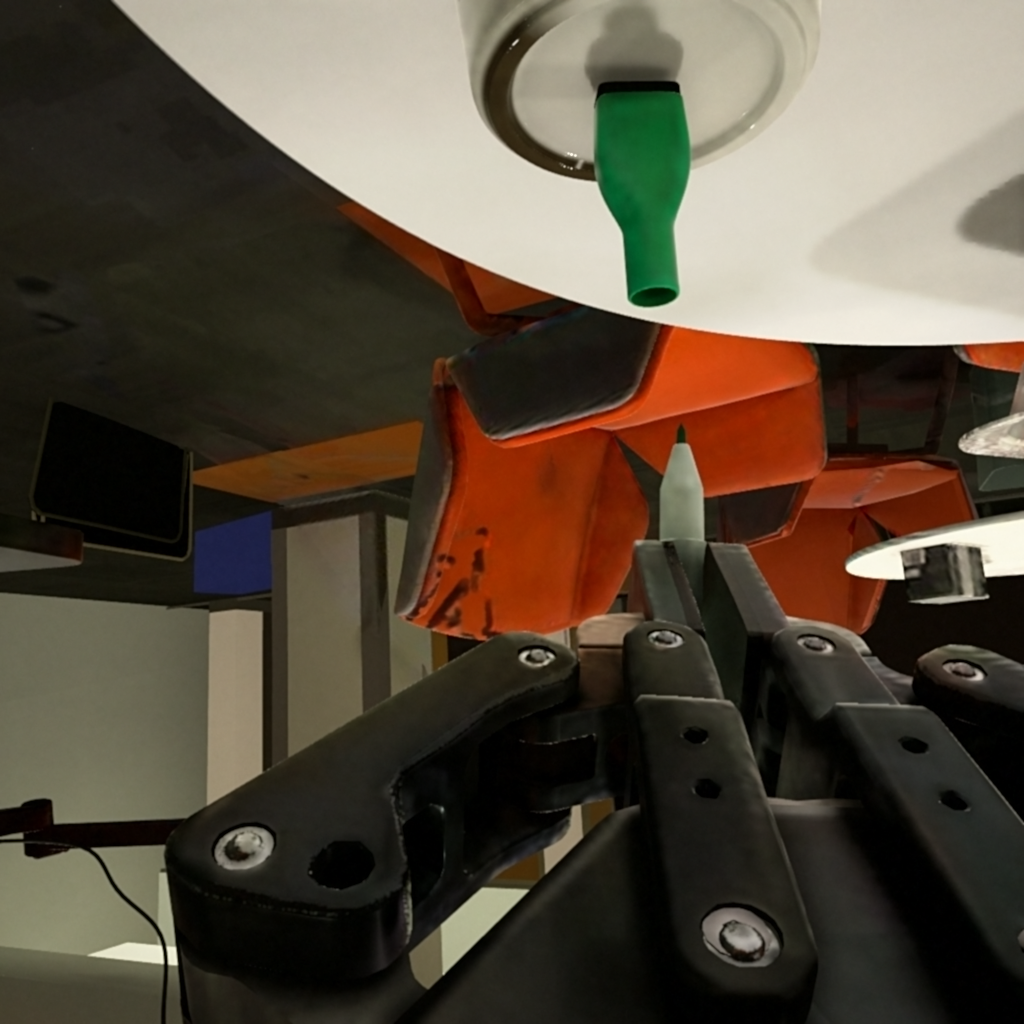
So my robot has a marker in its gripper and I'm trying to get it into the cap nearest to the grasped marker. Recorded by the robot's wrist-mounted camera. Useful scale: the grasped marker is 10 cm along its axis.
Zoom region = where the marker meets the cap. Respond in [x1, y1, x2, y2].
[460, 200, 840, 580]
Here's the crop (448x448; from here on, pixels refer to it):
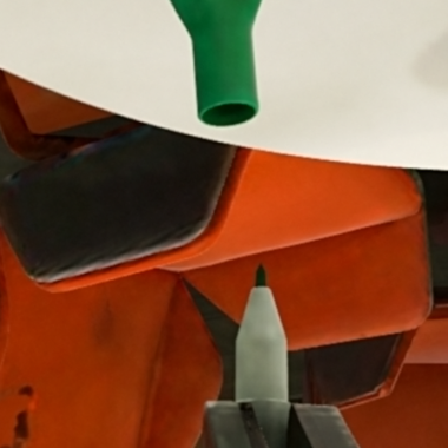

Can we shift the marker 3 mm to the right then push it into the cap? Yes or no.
No. That move goes the wrong way. Swing the marker's rear end 4 degrees to the right, pivoting on its leading end. Shift the marker 3 mm to the left. Then push it straight in.
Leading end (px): [260, 261]
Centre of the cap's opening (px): [228, 114]
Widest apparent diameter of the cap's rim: 54 px
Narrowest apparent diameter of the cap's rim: 22 px
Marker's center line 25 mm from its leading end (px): [261, 405]
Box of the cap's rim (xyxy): [201, 102, 255, 125]
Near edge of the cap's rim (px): [227, 103]
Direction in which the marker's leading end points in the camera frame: [0.03, -0.98, 0.21]
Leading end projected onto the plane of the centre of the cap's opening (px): [247, 113]
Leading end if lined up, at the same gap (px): [240, 262]
